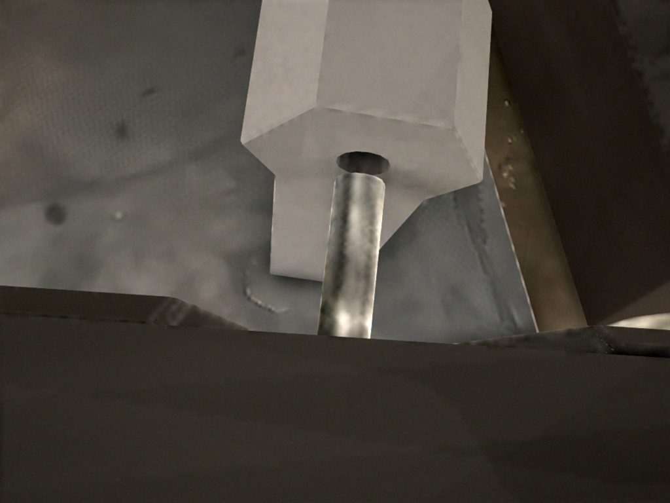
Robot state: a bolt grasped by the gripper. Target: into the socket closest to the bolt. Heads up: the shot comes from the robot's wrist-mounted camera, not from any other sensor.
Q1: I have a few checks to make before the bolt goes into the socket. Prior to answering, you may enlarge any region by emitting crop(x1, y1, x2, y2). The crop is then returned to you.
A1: crop(210, 110, 510, 410)
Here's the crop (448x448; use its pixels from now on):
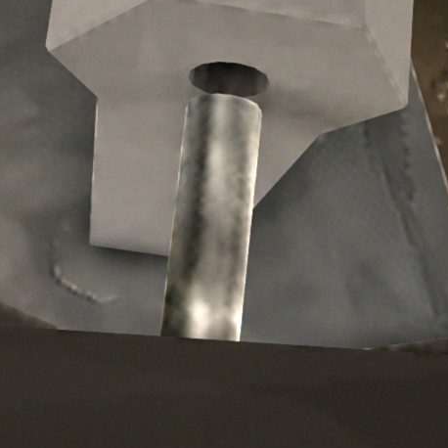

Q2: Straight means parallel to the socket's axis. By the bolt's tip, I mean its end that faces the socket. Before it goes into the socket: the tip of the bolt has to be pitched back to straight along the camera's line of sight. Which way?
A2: Away from the lens

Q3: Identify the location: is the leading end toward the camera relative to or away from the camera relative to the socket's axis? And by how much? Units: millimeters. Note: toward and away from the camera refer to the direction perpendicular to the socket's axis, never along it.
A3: 1 mm away

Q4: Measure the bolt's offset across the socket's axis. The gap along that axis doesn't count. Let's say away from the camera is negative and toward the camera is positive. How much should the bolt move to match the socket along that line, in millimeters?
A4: +1 mm

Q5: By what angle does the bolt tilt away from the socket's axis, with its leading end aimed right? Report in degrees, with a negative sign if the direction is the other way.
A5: 0

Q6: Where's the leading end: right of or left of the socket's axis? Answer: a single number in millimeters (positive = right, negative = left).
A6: 0
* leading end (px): (224, 104)
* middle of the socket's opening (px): (229, 80)
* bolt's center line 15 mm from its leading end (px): (209, 243)
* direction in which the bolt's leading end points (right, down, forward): [0.11, -0.96, 0.25]
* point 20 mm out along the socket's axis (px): (209, 264)
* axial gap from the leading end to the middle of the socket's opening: 2 mm
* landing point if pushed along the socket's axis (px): (226, 83)
